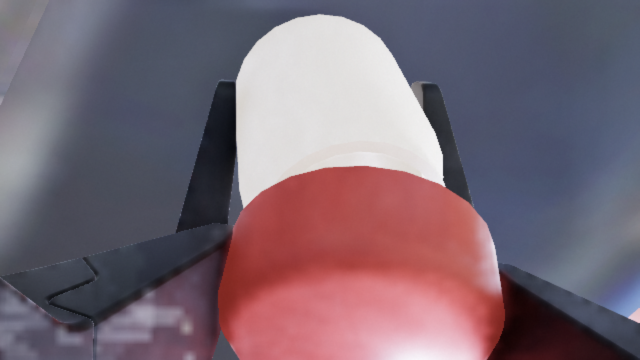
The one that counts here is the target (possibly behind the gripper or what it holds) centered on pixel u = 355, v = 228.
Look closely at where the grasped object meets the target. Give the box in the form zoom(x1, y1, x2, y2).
zoom(200, 0, 560, 360)
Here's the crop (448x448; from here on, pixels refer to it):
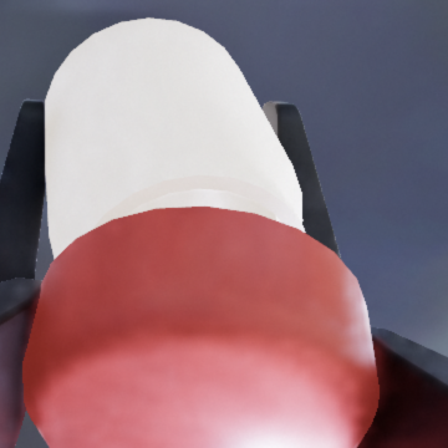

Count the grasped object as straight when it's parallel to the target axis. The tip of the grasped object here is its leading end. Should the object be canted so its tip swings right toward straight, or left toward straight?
Left

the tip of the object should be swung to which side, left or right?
left

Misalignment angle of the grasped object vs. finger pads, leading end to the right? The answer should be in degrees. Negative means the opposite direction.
-0.6

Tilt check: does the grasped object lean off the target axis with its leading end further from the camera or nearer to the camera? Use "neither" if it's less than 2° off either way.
Nearer

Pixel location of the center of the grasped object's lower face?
[199, 325]

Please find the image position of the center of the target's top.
[193, 284]

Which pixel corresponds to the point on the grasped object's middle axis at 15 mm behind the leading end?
[194, 428]

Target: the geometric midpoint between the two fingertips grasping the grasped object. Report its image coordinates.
[179, 341]

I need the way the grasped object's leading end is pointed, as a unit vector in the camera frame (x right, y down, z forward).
[0.08, -0.70, 0.71]

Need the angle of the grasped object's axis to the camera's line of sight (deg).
51.9°

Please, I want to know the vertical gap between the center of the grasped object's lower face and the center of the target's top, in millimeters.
9 mm

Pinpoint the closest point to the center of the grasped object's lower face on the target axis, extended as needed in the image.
[205, 325]

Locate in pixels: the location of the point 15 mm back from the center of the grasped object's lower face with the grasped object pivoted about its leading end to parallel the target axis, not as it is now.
[221, 409]
